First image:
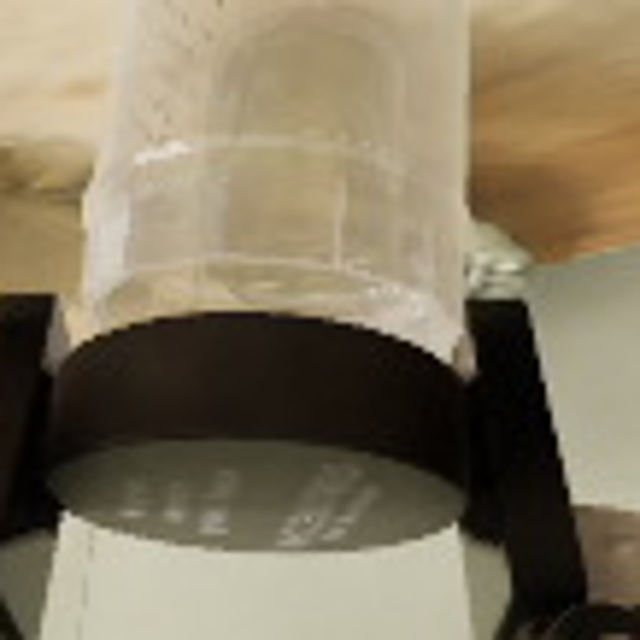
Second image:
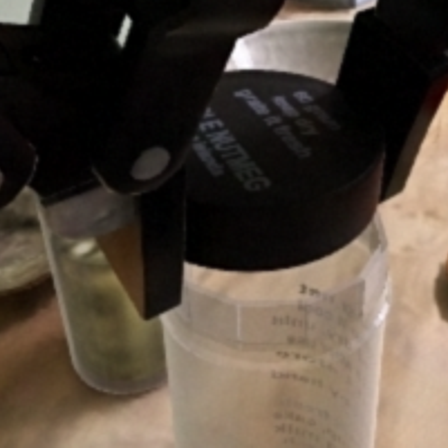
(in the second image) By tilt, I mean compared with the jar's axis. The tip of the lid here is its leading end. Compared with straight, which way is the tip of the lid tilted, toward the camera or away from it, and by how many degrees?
Away from the camera, 5°

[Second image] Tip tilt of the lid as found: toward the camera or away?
As found, the tip is tilted 5° away from the camera.

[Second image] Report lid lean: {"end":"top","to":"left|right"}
{"end":"top","to":"right"}

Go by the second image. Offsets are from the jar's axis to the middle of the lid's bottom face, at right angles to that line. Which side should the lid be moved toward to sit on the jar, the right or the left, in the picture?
right

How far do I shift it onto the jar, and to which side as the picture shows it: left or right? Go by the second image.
4 mm to the right

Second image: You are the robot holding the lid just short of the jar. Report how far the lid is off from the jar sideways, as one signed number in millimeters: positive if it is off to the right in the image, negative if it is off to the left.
-4 mm

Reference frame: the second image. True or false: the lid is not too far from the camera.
False

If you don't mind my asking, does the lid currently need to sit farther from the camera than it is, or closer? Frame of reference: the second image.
closer

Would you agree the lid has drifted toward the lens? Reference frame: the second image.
No
